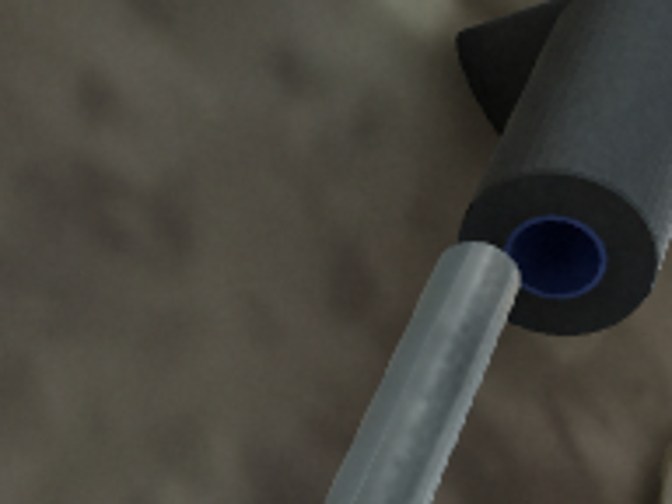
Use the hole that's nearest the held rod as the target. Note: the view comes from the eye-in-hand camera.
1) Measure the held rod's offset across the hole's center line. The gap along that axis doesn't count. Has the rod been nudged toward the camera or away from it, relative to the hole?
Toward it
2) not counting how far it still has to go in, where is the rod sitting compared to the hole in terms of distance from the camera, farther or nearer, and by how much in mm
nearer, 5.1 mm
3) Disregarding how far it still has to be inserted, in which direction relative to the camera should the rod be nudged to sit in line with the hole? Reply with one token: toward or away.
away
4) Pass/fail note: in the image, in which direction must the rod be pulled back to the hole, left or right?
Right
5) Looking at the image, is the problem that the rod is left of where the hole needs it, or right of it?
It's left of it.
